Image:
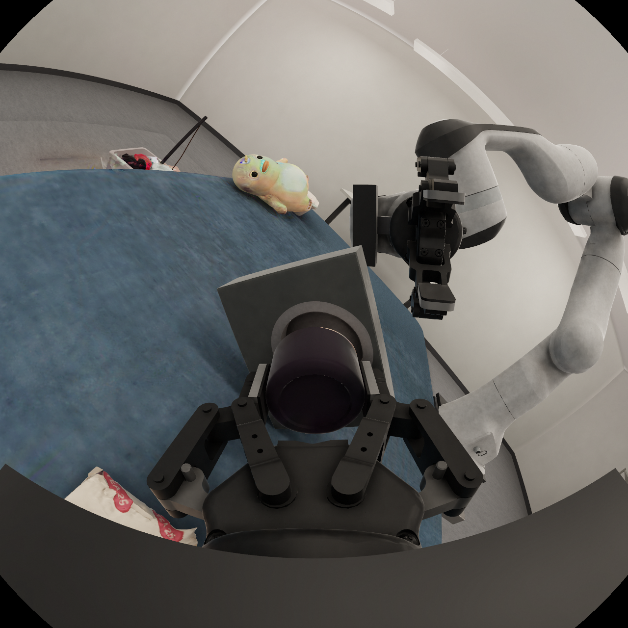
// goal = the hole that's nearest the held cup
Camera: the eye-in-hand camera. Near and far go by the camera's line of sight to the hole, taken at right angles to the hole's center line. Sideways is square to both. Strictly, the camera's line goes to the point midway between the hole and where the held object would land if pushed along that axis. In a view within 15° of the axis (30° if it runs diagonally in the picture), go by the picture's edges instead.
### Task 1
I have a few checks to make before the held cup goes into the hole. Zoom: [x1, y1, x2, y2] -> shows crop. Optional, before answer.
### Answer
[250, 280, 420, 450]
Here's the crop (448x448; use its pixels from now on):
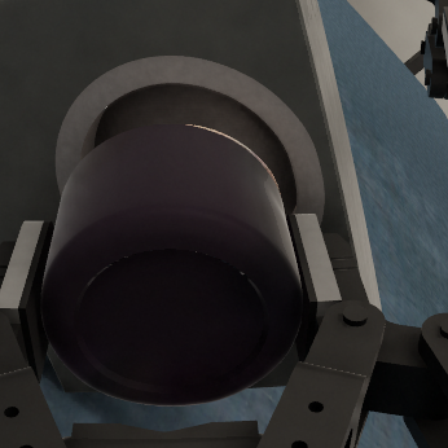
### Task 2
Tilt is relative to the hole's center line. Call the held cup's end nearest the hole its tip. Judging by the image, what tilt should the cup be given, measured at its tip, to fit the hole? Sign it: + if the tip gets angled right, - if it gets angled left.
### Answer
14°
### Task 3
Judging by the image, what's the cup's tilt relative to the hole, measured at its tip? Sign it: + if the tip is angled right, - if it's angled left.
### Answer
-14°
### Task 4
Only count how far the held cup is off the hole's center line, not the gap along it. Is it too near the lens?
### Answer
No
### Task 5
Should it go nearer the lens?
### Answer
Yes
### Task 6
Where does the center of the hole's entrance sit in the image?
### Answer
(185, 188)
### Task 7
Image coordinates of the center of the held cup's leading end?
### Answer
(173, 221)
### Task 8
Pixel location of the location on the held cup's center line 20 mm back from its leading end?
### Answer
(172, 266)
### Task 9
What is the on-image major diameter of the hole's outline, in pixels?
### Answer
224
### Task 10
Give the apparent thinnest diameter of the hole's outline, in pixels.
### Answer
187
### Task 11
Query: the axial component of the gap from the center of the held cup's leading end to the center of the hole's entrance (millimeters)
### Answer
11
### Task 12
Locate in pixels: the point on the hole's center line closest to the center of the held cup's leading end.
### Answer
(175, 207)
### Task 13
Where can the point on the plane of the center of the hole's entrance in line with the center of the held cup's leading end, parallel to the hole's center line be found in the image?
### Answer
(183, 201)
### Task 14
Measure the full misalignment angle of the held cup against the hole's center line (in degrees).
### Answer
15
